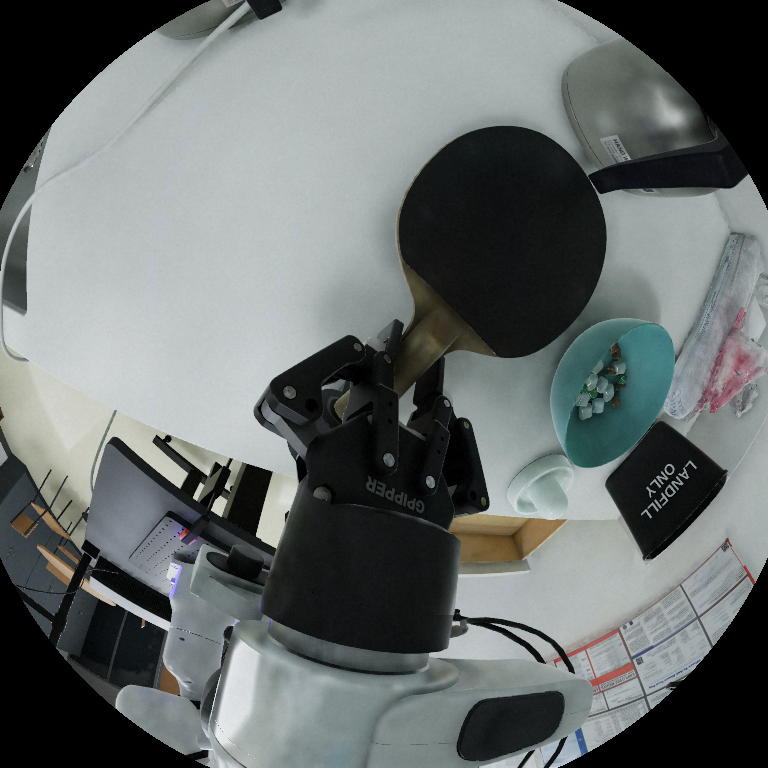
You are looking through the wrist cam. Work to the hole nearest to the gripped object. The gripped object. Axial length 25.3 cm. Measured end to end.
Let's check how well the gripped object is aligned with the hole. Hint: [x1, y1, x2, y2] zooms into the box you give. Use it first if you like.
[270, 290, 470, 490]
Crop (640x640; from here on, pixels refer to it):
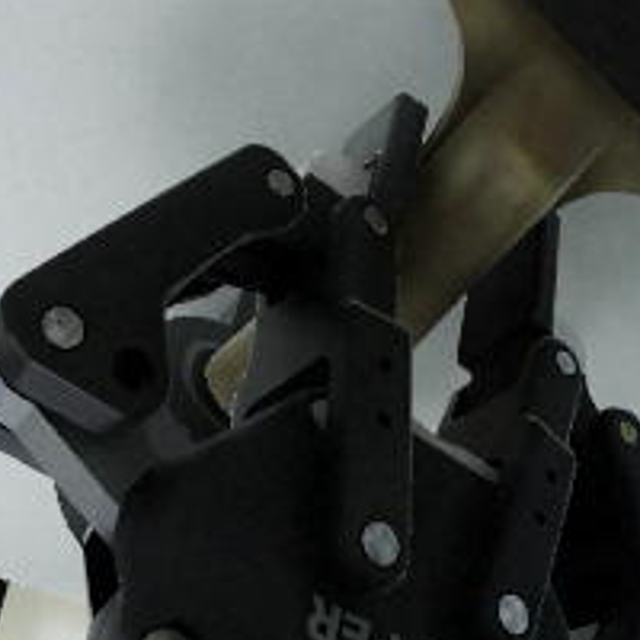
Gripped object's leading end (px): x=262, y=413
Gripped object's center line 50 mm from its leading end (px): x=415, y=250
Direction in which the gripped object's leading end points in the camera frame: [-0.66, 0.71, 0.26]
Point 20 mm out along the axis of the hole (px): x=313, y=349
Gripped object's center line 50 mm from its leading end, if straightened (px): x=413, y=253
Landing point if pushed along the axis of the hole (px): x=252, y=424
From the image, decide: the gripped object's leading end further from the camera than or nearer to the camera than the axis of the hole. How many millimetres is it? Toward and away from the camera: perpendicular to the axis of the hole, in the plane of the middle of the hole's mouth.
Nearer, 7.6 mm
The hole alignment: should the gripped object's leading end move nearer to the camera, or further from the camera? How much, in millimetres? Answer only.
Further, 7.6 mm
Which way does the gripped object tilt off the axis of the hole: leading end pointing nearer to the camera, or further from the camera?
Nearer
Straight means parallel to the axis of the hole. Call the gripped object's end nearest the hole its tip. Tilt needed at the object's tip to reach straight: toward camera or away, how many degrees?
Away, 3°
